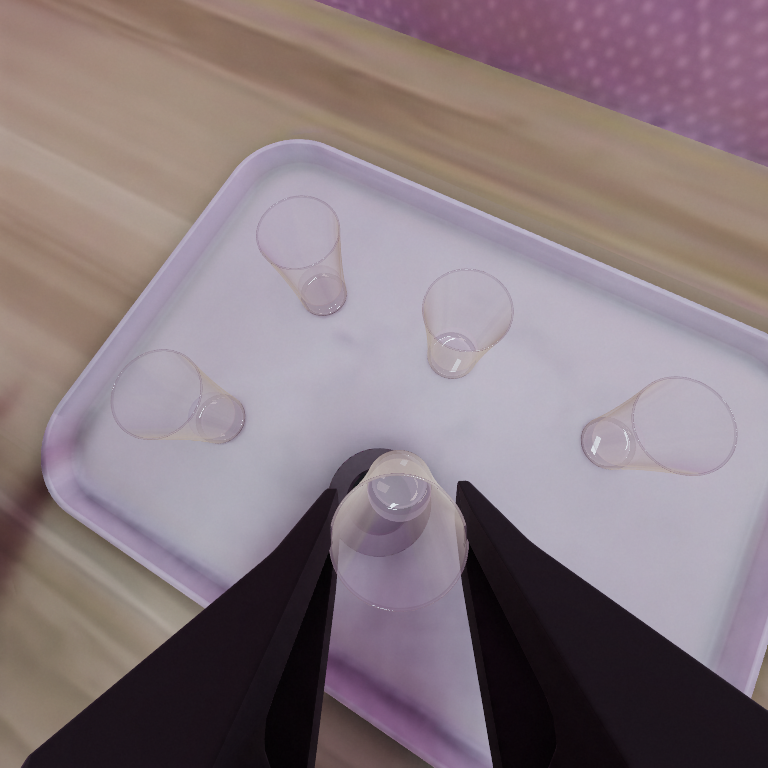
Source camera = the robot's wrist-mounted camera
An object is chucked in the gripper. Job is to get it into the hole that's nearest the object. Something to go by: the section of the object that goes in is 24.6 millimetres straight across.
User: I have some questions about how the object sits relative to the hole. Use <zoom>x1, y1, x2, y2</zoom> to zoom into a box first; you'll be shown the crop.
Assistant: <zoom>330, 380, 540, 590</zoom>
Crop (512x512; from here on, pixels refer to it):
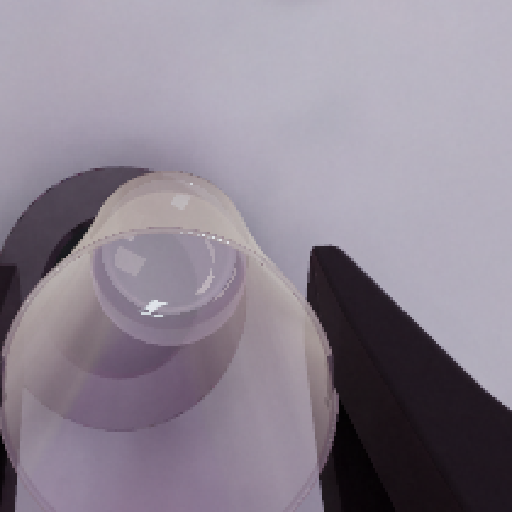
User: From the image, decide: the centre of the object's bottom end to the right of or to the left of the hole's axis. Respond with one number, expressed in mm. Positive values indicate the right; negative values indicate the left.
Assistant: 8.2
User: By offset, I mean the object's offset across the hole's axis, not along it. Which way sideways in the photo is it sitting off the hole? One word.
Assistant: right
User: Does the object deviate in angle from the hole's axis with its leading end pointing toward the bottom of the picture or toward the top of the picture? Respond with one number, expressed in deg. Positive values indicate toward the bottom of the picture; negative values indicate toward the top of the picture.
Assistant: -16
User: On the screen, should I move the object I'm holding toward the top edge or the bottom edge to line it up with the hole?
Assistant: bottom
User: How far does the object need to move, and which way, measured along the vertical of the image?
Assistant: 7.1 mm toward the bottom
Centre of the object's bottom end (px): [169, 246]
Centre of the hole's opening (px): [118, 294]
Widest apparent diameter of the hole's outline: 166 px
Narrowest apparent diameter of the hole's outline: 159 px
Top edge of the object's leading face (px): [168, 168]
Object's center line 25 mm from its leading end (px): [167, 299]
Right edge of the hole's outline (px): [198, 294]
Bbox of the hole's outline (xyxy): [39, 213, 198, 379]
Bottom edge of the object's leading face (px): [170, 324]
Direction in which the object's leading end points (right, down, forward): [0.05, -0.03, 1.00]
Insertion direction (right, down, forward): [0.05, 0.25, 0.97]
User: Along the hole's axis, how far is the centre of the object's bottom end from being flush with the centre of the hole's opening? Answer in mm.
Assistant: Can't tell exactly when looking along the axis: about 4 to 22 mm. A side view would help.
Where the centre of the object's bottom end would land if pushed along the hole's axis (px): [169, 248]
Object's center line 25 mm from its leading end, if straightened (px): [166, 242]
